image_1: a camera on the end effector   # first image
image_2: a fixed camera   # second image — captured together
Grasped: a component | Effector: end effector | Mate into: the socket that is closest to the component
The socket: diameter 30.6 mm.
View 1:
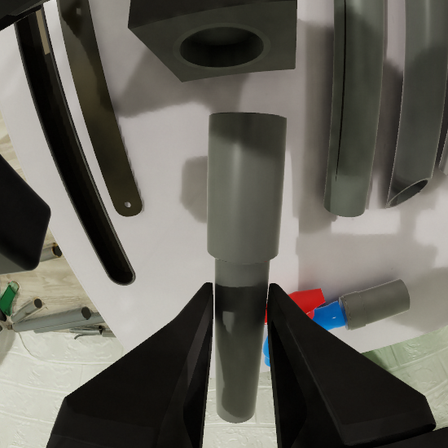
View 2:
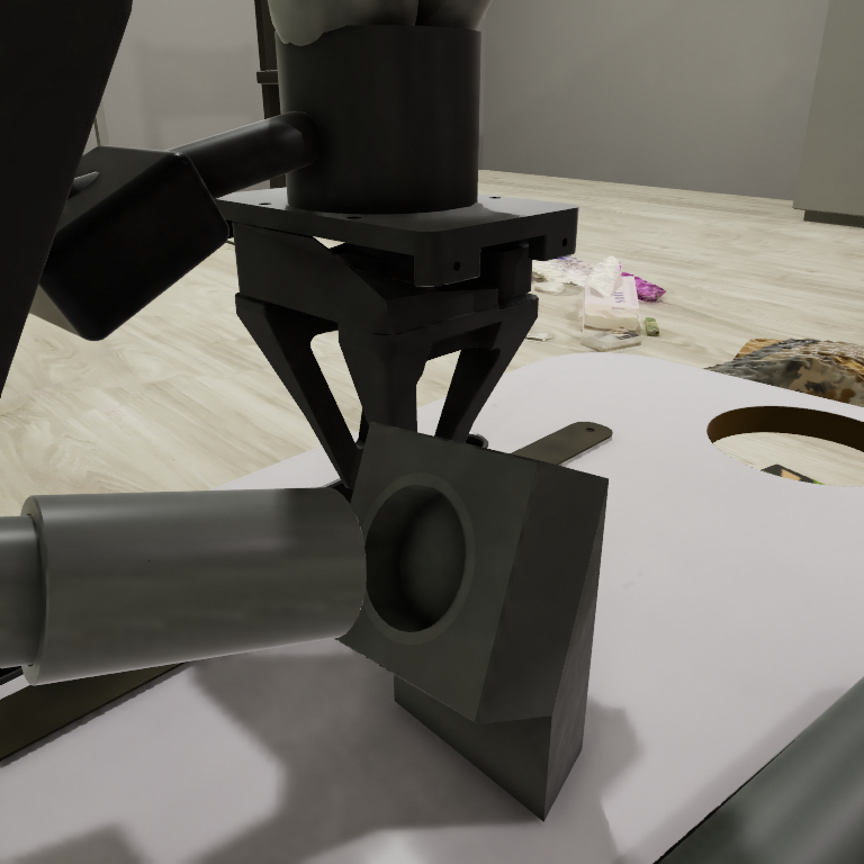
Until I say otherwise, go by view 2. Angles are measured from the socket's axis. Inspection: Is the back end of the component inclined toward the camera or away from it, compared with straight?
The back end is inclined 9.0° away from the camera.

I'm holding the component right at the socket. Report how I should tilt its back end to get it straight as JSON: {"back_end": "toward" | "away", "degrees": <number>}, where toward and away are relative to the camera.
{"back_end": "toward", "degrees": 9.0}

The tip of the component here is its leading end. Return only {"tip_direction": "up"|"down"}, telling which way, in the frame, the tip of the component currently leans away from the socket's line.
{"tip_direction": "up"}

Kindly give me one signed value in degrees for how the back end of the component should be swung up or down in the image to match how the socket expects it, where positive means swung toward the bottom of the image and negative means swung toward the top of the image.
-8.9°

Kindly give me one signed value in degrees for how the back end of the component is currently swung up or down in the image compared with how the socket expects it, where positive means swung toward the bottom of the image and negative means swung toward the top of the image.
+8.9°

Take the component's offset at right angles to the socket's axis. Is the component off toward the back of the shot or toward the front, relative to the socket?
Toward the front

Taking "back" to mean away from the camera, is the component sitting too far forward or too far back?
too far forward

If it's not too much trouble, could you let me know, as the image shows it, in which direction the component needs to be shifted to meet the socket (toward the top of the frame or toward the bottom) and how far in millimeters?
Toward the top of the frame, 2.4 mm

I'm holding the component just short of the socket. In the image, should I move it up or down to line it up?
up

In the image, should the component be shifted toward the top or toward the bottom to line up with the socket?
Toward the top
